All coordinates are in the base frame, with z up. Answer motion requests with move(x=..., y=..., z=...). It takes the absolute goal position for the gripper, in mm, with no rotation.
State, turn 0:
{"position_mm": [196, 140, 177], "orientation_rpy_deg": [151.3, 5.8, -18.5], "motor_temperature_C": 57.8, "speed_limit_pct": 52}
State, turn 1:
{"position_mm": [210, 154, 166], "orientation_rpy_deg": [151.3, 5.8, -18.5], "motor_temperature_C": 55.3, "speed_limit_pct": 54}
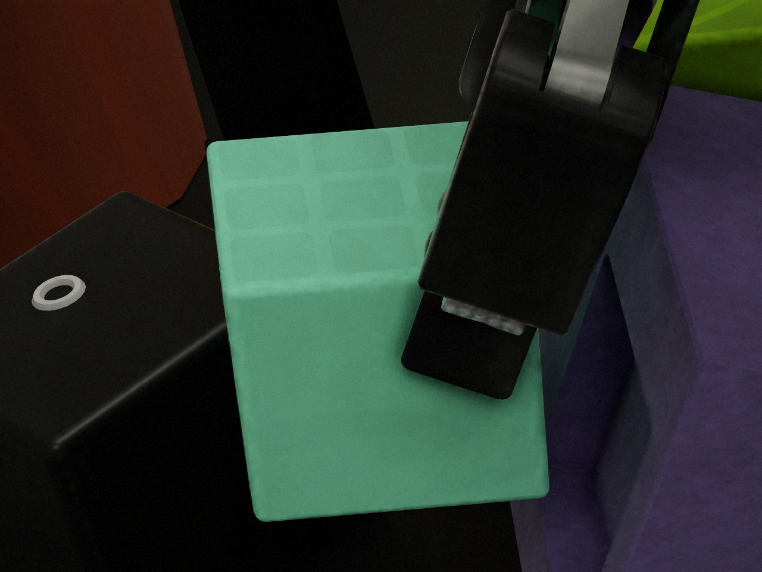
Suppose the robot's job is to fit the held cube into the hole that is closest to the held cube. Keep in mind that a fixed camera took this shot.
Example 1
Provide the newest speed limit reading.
54%
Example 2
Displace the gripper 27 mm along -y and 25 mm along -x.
move(x=185, y=127, z=166)
